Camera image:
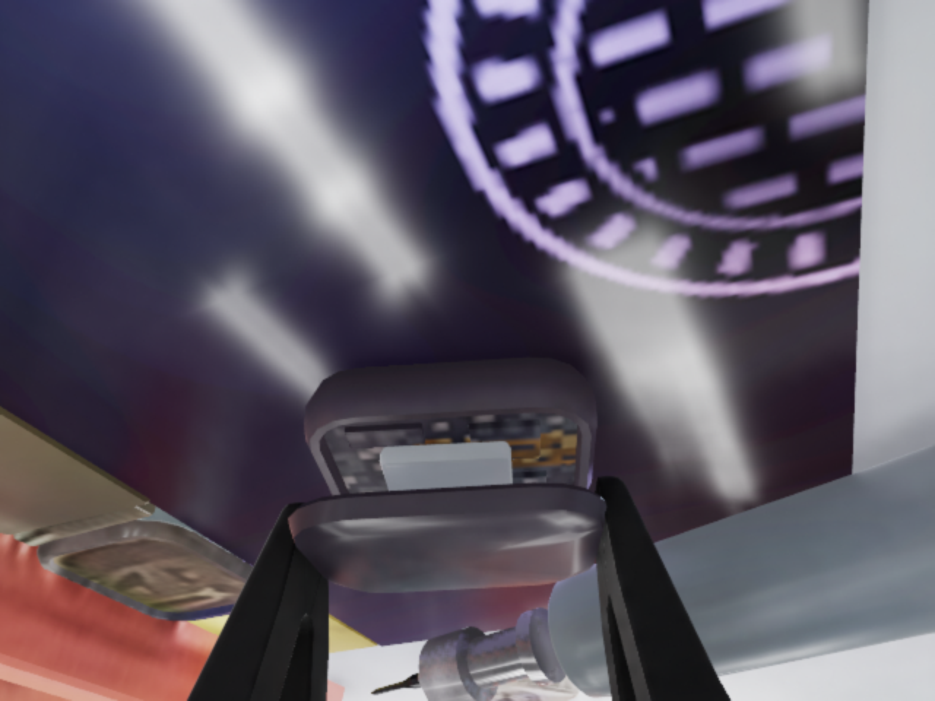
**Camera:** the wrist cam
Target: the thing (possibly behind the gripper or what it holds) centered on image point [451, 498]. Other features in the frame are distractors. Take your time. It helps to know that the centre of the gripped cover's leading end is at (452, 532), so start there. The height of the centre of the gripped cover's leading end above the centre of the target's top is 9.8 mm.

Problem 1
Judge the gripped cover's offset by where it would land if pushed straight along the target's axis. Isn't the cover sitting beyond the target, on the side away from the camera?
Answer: No
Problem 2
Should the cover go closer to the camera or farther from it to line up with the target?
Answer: Farther
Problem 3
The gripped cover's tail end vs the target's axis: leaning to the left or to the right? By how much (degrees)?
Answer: 1 deg right
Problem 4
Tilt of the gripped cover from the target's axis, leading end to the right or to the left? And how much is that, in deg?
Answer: 1 deg left
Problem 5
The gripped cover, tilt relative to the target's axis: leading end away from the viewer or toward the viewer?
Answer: Toward
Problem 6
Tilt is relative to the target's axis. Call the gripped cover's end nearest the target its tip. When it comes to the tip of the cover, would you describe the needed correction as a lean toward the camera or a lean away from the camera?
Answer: Away
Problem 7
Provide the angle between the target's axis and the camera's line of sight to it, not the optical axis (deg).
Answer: 63
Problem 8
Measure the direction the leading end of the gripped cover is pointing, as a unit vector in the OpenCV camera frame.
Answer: [-0.03, -0.85, 0.53]
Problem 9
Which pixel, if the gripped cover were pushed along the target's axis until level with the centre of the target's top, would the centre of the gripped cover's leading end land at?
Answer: (452, 472)
